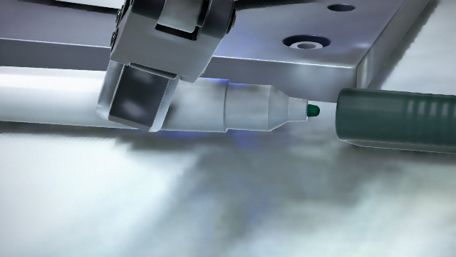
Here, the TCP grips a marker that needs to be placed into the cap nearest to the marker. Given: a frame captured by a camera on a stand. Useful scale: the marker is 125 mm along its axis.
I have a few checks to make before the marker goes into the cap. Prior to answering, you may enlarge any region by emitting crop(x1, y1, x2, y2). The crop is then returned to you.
crop(210, 30, 360, 180)
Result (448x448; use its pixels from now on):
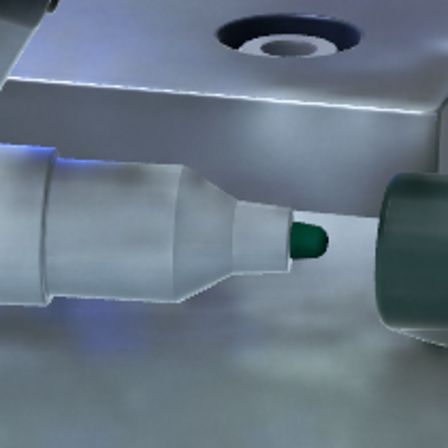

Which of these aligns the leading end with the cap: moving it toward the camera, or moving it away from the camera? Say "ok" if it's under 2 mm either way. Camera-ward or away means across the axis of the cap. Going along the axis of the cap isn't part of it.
ok

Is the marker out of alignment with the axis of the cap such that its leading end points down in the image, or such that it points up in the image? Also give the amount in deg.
1 degree up

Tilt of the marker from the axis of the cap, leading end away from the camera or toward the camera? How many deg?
8 degrees away

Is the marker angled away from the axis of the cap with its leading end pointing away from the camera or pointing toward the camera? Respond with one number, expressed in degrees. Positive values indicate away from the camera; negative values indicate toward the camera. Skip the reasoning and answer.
8

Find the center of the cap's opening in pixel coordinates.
(390, 249)

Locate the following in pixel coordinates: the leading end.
(328, 242)

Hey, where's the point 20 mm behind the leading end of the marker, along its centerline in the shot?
(144, 232)

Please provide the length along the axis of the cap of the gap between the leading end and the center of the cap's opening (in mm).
7.0

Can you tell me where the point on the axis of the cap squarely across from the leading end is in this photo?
(327, 244)

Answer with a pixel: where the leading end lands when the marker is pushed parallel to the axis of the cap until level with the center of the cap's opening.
(391, 247)

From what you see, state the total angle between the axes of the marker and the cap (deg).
8
